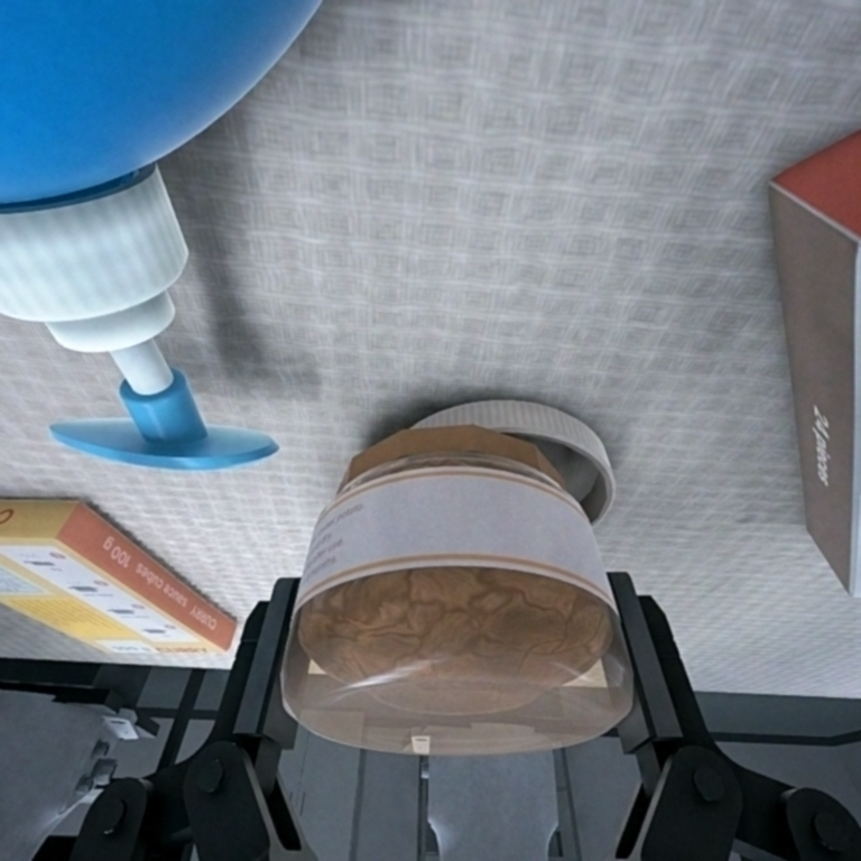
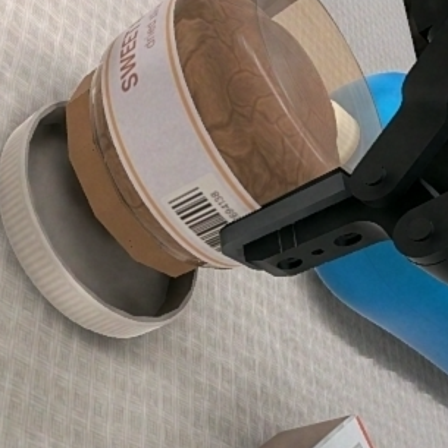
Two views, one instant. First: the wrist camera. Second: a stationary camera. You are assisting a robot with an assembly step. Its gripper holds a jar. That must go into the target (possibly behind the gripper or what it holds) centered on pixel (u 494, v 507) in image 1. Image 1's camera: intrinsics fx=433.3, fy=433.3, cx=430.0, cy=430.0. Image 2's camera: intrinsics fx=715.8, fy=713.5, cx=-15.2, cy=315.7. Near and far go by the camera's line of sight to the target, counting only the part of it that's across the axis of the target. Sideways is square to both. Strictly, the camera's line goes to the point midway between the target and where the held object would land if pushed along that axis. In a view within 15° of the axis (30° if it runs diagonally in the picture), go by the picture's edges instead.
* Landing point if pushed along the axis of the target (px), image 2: [134, 179]
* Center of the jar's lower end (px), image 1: [449, 505]
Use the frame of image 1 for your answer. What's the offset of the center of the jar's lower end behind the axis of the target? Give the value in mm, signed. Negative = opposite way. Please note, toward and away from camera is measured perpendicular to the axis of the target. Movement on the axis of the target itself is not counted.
-9.4
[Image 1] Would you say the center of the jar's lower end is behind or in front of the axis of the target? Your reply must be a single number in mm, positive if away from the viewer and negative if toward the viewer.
-9.4
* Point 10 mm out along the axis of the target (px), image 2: [140, 194]
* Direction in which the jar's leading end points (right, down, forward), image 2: [-0.62, 0.31, 0.72]
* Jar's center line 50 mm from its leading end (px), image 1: [452, 665]
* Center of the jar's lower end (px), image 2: [144, 173]
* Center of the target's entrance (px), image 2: [118, 207]
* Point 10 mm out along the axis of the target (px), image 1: [496, 532]
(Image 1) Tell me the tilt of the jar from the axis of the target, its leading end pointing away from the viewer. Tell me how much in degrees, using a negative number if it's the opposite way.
2.6
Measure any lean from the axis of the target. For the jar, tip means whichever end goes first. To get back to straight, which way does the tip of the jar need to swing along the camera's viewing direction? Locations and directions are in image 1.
Toward the camera
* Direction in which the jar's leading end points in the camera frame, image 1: [0.02, -0.70, 0.72]
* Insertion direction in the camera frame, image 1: [0.02, -0.73, 0.68]
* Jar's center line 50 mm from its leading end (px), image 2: [278, 95]
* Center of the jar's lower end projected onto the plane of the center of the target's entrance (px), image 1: [449, 494]
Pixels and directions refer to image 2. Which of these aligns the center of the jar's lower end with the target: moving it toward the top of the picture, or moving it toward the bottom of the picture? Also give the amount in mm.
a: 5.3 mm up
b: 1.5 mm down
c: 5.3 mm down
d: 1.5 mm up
c
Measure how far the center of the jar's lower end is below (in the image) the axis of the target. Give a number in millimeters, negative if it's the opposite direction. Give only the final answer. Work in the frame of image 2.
-5.3
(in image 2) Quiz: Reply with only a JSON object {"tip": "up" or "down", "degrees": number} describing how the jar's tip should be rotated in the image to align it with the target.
{"tip": "down", "degrees": 2.1}
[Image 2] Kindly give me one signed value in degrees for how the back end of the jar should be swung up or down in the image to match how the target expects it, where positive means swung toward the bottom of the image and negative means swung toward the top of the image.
-2.1°
